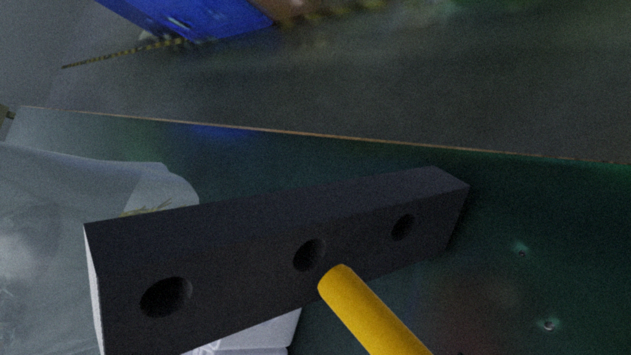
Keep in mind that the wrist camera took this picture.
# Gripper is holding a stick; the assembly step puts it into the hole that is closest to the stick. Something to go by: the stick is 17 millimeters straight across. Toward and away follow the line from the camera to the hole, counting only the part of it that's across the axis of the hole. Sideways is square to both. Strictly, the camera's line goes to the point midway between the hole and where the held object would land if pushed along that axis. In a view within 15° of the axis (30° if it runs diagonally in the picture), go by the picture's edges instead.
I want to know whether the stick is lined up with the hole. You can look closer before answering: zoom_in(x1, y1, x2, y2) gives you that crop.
zoom_in(280, 195, 440, 355)
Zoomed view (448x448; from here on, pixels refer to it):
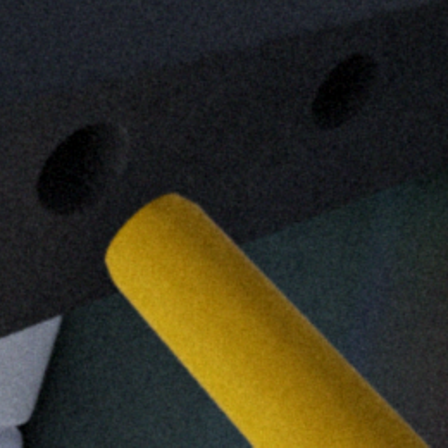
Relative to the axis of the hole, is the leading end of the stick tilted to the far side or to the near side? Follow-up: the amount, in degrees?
Near side, 12°
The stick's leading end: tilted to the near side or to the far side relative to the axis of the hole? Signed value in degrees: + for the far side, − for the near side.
-12
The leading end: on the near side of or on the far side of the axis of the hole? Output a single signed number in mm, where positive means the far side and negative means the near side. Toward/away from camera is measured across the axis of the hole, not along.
2.4
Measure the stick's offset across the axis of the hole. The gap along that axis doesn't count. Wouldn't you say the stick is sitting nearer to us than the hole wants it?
No
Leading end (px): [144, 230]
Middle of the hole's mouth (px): [84, 169]
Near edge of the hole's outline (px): [60, 143]
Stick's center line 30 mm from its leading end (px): [284, 385]
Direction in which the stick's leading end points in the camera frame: [-0.62, -0.57, 0.54]
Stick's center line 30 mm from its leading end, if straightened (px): [277, 373]
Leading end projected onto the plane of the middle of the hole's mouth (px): [91, 174]
